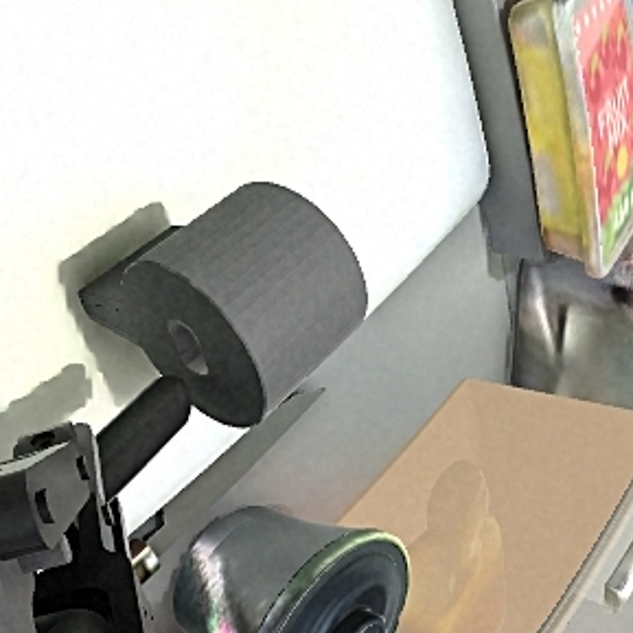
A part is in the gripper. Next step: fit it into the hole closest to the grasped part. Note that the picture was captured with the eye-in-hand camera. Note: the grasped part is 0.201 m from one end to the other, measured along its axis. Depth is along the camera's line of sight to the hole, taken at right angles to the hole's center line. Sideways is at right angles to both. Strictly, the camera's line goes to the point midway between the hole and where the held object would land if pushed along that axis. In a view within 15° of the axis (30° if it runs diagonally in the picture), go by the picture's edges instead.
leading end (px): [181, 390]
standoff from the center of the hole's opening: 6 mm
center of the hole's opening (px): [188, 348]
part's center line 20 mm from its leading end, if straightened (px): [132, 430]
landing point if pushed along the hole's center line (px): [195, 378]

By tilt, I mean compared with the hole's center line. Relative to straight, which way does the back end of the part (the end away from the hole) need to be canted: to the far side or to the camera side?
Far side

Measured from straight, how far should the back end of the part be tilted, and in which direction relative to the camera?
15.5°, away from the camera

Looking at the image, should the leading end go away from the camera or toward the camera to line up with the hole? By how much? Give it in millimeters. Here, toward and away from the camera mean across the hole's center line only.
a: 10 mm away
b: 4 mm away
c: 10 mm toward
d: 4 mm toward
c

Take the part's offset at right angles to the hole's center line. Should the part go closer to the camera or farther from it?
Closer
